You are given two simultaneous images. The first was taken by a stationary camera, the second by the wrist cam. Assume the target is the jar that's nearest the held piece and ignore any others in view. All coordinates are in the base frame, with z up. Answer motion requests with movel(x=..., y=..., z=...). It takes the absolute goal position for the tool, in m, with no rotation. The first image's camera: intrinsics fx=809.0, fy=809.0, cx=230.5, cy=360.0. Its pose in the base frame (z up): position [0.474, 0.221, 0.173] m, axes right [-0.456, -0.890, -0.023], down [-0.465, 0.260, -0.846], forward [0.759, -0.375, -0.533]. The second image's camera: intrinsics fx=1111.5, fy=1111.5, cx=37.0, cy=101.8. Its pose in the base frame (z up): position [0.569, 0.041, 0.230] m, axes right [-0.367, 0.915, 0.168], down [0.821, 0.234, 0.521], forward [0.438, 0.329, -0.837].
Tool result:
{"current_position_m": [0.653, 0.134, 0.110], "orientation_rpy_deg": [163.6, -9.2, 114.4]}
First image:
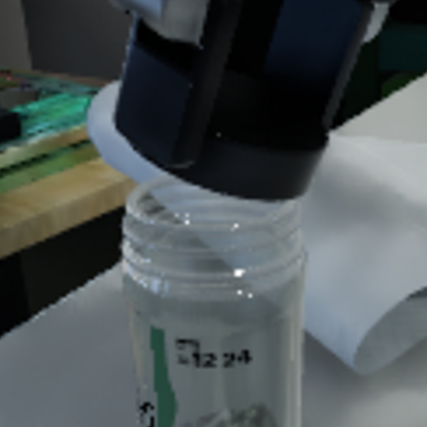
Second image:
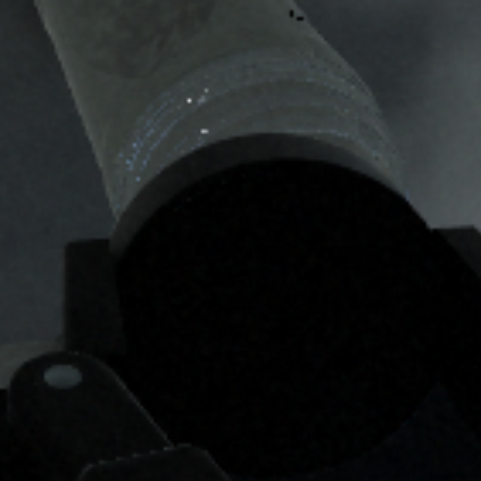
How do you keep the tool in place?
movel(x=0.653, y=0.134, z=0.110)
